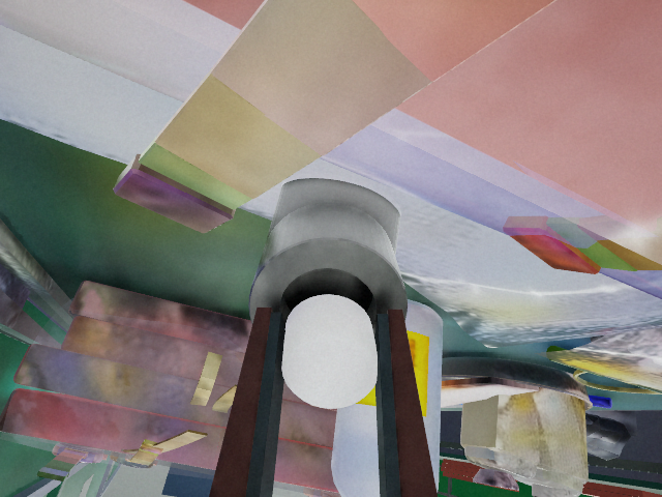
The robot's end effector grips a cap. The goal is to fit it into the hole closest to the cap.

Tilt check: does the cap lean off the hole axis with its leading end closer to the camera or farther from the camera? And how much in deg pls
1 degree farther
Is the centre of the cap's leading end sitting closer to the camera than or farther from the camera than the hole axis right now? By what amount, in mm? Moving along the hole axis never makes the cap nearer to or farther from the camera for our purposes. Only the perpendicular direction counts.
6.8 mm farther
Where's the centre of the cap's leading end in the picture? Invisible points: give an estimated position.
[328, 332]
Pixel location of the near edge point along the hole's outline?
[328, 267]
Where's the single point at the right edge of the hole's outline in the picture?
[377, 311]
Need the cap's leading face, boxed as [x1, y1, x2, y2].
[285, 294, 372, 367]
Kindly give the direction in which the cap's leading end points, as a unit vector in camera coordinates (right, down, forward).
[0.02, -0.41, 0.91]
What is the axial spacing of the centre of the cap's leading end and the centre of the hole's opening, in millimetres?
2.0
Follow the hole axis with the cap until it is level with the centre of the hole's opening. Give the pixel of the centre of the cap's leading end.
[328, 328]
